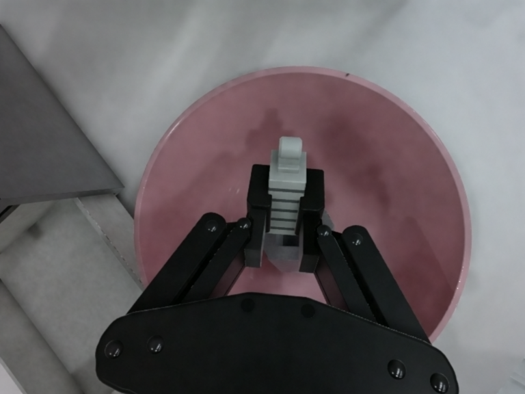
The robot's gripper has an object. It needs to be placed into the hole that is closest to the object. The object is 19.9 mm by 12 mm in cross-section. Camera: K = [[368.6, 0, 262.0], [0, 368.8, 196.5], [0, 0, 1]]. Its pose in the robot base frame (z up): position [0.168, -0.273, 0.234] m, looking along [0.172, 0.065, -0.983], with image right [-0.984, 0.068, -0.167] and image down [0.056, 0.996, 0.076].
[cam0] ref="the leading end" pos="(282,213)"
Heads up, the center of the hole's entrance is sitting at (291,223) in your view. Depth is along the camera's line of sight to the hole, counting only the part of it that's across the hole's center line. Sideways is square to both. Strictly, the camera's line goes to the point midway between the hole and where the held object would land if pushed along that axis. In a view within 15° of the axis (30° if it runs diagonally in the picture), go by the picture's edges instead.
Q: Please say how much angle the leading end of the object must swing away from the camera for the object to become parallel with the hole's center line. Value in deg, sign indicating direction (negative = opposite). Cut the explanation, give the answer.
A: 14

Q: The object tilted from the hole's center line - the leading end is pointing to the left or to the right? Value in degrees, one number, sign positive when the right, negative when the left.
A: -17

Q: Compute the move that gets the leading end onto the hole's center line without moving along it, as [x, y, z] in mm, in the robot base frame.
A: [-0.4, -2.5, -1.1]

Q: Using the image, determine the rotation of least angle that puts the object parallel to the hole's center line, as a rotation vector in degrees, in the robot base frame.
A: [-19, 10, 4]

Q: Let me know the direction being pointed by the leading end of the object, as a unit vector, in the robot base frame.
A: [0.19, 0.65, -0.73]

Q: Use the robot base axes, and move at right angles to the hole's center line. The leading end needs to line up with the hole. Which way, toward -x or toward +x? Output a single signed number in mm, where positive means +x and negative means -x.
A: -0.4

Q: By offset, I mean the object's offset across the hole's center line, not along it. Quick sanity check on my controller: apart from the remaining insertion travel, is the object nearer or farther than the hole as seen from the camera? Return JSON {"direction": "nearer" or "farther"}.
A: {"direction": "nearer"}
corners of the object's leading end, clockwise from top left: (269,192), (298,194), (297,235), (265,233)
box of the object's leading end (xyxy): [265, 192, 298, 235]
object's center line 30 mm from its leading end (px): (288,161)
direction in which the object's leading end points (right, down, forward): [-0.02, 0.61, 0.80]
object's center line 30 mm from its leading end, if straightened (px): (270,187)
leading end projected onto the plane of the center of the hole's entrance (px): (290,229)
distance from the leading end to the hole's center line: 2.8 mm
